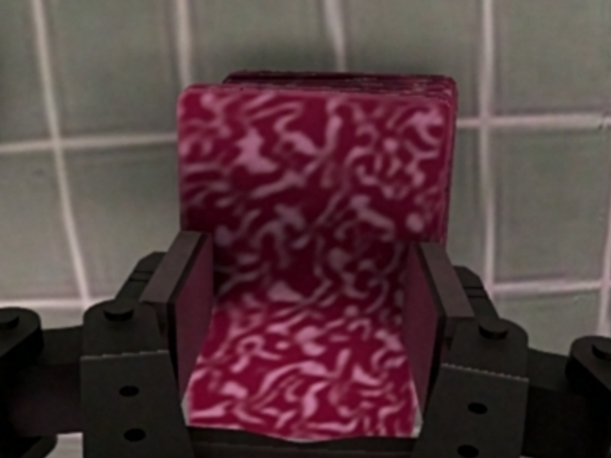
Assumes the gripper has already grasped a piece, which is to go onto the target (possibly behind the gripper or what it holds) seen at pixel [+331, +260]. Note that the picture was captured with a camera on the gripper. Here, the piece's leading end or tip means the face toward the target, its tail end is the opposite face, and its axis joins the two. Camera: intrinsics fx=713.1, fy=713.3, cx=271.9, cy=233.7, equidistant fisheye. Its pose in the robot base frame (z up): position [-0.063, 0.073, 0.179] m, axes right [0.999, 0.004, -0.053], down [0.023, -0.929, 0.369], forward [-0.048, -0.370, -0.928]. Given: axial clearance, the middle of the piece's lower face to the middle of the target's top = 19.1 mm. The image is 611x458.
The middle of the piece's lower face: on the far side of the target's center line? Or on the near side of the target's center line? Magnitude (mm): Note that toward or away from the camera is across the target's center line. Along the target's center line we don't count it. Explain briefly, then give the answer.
Leading end at [309, 281], target at [331, 260]
Gap along the axis ≈ 19.1 mm
Pushed straight on, it lands at [309, 248]
Its miss has a component of 12.4 px to the near side
Scale that way ≈ 3.65 px/mm
Offset = 12.4 / 3.65 = 3.4 mm
So: 3.4 mm to the near side

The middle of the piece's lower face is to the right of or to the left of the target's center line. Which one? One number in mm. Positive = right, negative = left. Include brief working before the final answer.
Leading end at [309, 281], target at [331, 260]
Gap along the axis ≈ 19.1 mm
Pushed straight on, it lands at [309, 248]
Its miss has a component of 21.7 px left
Scale that way ≈ 3.97 px/mm
Offset = 21.7 / 3.97 = 5.5 mm
So: -5.5

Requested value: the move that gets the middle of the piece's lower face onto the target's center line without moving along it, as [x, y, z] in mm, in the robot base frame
[5.6, -3.1, 0.0]

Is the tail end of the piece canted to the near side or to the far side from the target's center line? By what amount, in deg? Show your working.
If it were straight, the piece would be seen about 25° from end-on
It's seen about 26° from end-on
Its tail end leans 26 - 25 = 1° to the far side, so its leading end points to the near side
So: 1° to the far side

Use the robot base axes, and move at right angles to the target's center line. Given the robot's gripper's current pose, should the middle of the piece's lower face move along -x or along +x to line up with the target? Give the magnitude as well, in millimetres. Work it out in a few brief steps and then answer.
Move right ≈ 5.5 mm, along [1.00, 0.05, 0.00]
Move to the far side ≈ 3.4 mm, along [0.05, -1.00, 0.00]
x: 5.5 × 1.0 + 3.4 × 0.05 = 5.7 mm
So: 5.7 mm +x

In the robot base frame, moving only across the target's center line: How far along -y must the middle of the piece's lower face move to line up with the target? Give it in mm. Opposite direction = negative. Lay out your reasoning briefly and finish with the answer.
Move right ≈ 5.5 mm, along [1.00, 0.05, 0.00]
Move to the far side ≈ 3.4 mm, along [0.05, -1.00, 0.00]
y: 5.5 × 0.05 + 3.4 × -1.0 = -3.1 mm
So: 3.1

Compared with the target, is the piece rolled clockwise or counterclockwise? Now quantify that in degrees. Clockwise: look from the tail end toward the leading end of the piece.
1° clockwise

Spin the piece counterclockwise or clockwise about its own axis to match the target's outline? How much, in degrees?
1° counterclockwise

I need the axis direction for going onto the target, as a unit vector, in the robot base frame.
[0.00, 0.00, -1.00]
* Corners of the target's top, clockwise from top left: [215, 83], [458, 89], [425, 405], [223, 401]
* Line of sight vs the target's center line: 24°
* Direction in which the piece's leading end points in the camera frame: [0.06, -0.39, 0.92]
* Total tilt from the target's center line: 1°
